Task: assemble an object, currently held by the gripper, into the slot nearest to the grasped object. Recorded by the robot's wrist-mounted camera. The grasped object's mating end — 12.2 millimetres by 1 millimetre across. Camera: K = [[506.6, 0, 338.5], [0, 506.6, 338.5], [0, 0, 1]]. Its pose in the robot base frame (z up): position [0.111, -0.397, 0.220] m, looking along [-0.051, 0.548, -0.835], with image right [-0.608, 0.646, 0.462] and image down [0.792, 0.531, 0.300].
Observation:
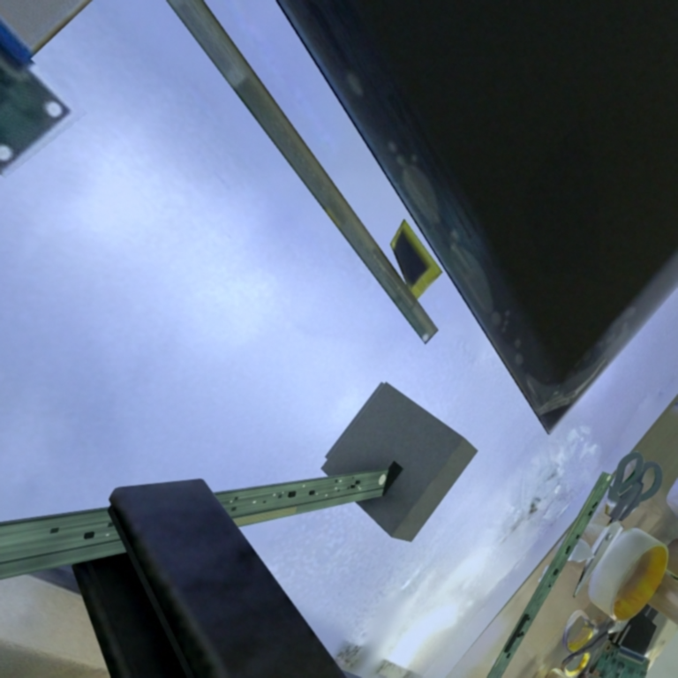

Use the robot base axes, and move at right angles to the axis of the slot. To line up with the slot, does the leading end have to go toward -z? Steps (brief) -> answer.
Move toward the bottom of the picture ≈ -1.4 mm, along [0.96, 0.09, 0.25]
Move further from the camera ≈ 0.8 mm, along [0.27, -0.32, -0.91]
z: -1.4 × 0.25 + 0.8 × -0.91 = -1.1 mm
Answer: yes
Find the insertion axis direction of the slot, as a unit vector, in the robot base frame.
[0.00, 0.94, -0.34]
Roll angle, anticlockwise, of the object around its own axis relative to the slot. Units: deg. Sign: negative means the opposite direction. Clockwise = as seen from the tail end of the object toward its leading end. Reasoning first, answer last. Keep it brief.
Across its leading end, its midline runs from (380, 495) to (387, 468)
Matched to the slot, that would run from (377, 493) to (390, 470)
So it's rolled about 16° anticlockwise
Answer: 16
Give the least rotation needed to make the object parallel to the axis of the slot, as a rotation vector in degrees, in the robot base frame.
[2, -6, -16]
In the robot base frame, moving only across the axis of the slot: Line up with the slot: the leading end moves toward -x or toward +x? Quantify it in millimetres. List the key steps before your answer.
Move toward the bottom of the picture ≈ -1.4 mm, along [0.96, 0.09, 0.25]
Move further from the camera ≈ 0.8 mm, along [0.27, -0.32, -0.91]
x: -1.4 × 0.96 + 0.8 × 0.27 = -1.1 mm
Answer: -x, 1.1 mm
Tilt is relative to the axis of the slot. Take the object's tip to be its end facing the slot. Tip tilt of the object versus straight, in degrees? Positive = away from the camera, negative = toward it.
-2°
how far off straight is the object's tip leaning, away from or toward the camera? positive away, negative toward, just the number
-2°
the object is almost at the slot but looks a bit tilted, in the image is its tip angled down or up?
its tip is angled up.
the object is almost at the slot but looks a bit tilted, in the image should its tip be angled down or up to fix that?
its tip should be angled down.
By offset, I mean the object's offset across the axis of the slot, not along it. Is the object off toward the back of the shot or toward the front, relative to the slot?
Toward the front
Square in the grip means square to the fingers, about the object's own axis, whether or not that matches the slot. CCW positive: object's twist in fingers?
+23°
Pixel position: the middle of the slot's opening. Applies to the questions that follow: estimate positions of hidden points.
(387, 479)
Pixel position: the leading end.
(384, 482)
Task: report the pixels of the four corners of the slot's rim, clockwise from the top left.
(393, 460), (403, 468), (380, 499), (371, 491)
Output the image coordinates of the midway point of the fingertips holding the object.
(141, 521)
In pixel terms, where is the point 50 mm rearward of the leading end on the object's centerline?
(312, 494)
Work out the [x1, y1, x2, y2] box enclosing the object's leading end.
[379, 468, 388, 495]
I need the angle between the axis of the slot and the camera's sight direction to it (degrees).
24 deg
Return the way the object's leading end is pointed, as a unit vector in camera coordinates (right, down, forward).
[0.59, 0.13, 0.80]
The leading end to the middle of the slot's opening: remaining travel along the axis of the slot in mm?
3.8 mm
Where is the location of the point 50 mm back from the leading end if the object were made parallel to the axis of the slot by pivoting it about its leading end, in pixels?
(331, 457)
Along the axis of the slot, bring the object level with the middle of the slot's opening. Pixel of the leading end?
(387, 483)
